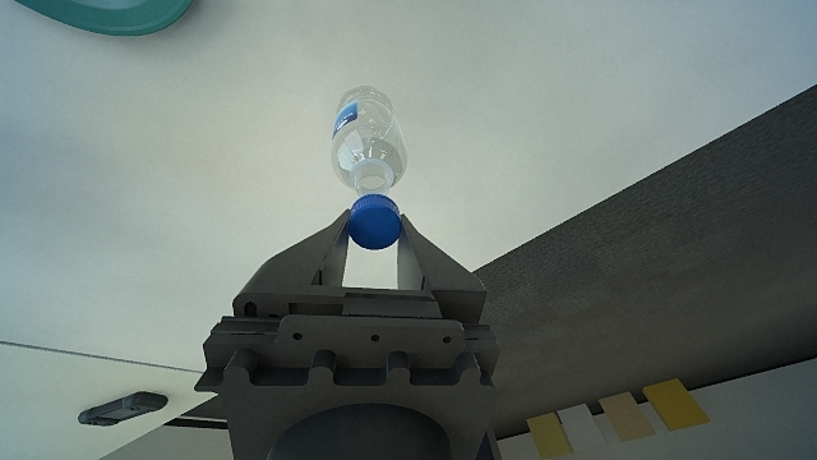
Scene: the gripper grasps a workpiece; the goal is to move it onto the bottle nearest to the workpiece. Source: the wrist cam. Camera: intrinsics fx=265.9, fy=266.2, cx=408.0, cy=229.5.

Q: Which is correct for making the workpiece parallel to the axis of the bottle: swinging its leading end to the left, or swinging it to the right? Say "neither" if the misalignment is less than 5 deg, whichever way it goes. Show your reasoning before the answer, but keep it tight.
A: Leading end at [375, 216]
10 mm back along its center line: [375, 224]
If it were straight, that would be at [376, 227]
The difference has a component of 0.6 px to the left
At about 1.75 px/mm, that's 0.6 / 1.75 = 0.3 mm
Its tail end leans asin(0.3 / 10) = 2° that way, so its leading end points to the right
Answer: neither

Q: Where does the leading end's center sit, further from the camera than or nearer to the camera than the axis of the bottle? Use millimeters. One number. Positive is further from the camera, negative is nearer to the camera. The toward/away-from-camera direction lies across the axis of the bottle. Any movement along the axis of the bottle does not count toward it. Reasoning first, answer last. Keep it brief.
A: Leading end at [375, 216], bottle at [372, 188]
Gap along the axis ≈ 32.2 mm
Pushed straight on, it lands at [372, 185]
Its miss has a component of 2.7 px nearer to the camera
Scale that way ≈ 1.2 px/mm
Offset = 2.7 / 1.2 = 2.3 mm
Answer: -2.3

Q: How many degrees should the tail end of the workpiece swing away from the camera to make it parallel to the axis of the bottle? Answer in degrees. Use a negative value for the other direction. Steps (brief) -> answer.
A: If it were straight, the workpiece would be seen about 41° from end-on
It's seen about 29° from end-on
Its tail end leans 41 - 29 = 12° nearer to the camera, so its leading end points further from the camera
Answer: 12

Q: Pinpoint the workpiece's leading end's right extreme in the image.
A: [400, 214]

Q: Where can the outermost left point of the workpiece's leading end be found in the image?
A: [349, 218]

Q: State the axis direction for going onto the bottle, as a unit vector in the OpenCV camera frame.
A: [-0.15, -0.69, 0.71]

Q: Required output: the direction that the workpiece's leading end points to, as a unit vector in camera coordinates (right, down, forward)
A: [-0.11, -0.53, 0.84]
